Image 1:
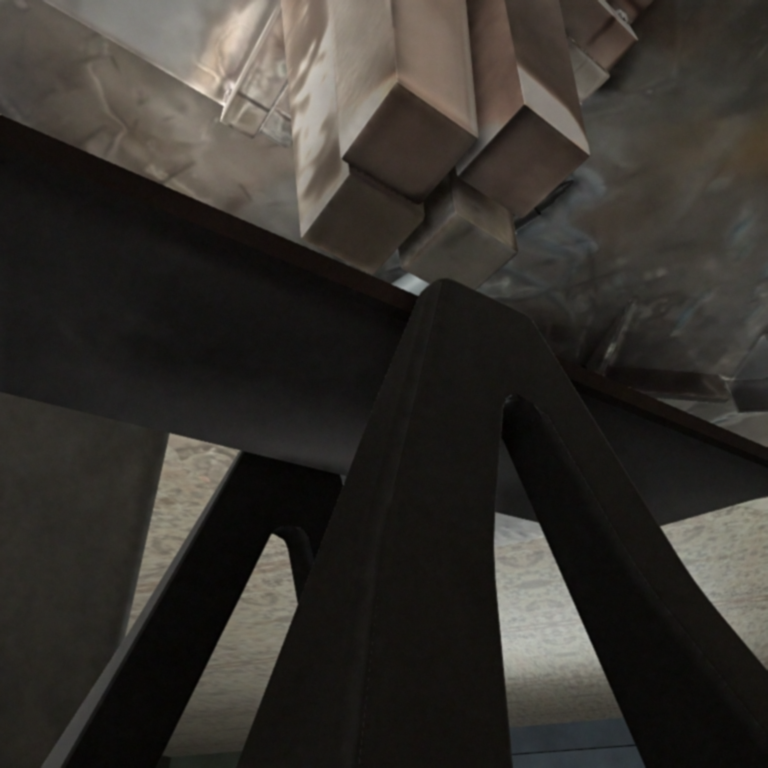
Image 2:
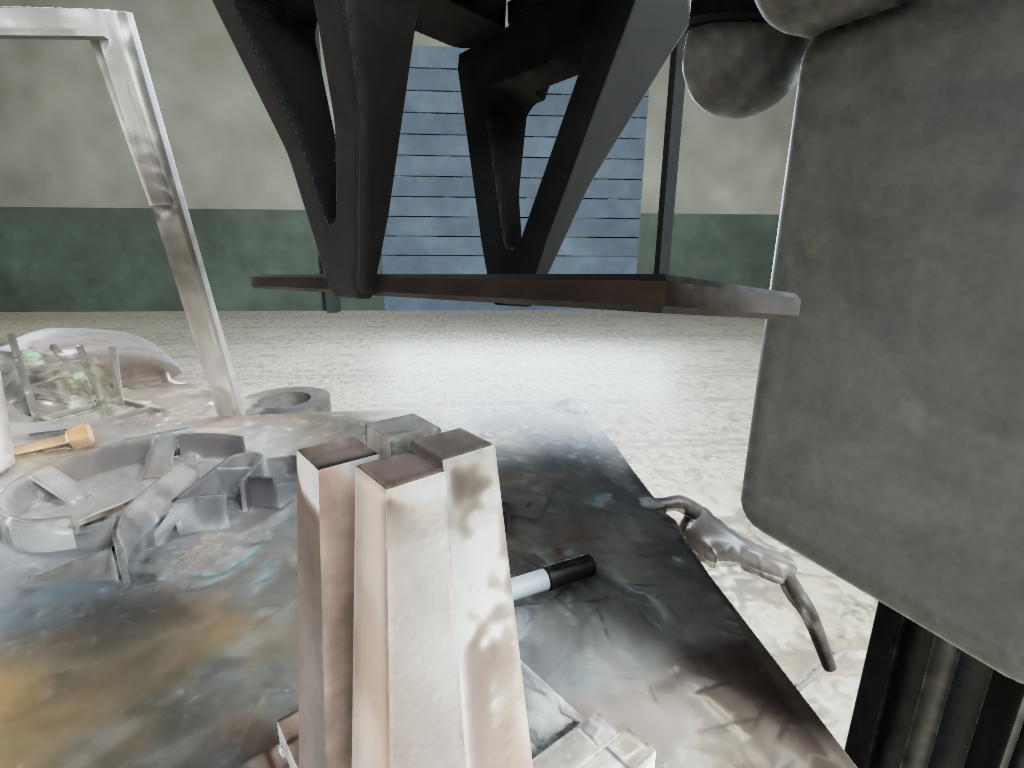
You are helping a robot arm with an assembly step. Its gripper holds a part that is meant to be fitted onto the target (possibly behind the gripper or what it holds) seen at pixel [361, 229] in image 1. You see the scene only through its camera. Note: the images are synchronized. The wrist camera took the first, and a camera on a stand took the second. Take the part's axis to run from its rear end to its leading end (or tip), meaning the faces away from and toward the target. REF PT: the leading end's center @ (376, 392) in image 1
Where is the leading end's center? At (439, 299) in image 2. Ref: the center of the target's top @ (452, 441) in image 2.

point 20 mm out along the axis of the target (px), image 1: (362, 310)
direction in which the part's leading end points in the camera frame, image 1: [-0.01, -0.87, 0.50]
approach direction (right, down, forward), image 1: [-0.03, -0.79, 0.61]
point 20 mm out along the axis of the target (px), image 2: (450, 368)
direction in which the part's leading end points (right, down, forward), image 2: [-0.06, 0.99, 0.15]
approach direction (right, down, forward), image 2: [-0.01, 0.96, 0.27]
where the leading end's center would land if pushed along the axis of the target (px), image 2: (443, 443)
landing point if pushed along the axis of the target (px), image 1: (372, 222)
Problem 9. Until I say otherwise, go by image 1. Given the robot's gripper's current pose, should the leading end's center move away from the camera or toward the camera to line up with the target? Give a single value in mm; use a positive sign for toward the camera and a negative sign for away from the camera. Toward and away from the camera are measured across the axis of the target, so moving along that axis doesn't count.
-1.7
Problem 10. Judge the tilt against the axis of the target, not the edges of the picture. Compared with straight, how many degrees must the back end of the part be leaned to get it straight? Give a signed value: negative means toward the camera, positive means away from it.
-8°
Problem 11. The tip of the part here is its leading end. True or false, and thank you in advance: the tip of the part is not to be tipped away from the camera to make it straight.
False
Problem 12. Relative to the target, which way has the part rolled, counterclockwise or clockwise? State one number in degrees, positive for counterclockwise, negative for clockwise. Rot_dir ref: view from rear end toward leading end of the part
1
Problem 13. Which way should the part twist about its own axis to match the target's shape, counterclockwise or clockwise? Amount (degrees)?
1° clockwise
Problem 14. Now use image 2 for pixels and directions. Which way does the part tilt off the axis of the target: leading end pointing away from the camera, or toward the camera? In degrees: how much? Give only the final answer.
7° toward
